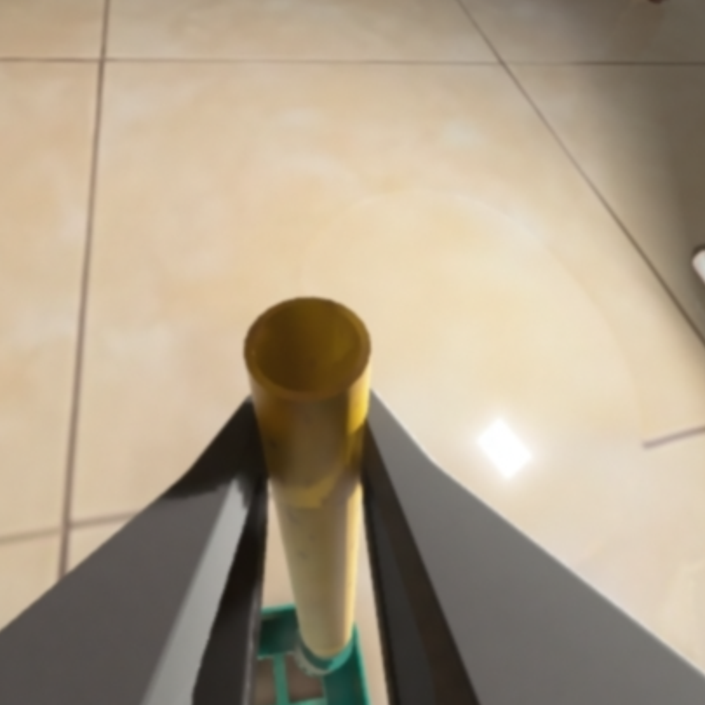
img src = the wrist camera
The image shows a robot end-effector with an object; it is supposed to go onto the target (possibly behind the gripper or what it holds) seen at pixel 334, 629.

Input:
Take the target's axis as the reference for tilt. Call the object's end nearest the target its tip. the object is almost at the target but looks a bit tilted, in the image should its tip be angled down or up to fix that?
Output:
its tip should be angled up.

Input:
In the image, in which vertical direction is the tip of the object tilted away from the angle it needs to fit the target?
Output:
Down

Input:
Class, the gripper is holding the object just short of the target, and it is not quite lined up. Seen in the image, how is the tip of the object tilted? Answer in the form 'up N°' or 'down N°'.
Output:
down 4°

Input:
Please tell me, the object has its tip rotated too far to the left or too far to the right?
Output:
Too far to the right.

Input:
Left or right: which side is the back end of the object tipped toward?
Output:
Left

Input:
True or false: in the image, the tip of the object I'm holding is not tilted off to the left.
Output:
True

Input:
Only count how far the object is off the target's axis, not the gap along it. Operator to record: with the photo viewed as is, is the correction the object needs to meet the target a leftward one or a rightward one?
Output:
Rightward

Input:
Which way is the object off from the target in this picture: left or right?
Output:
left

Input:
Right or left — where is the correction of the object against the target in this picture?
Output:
Right
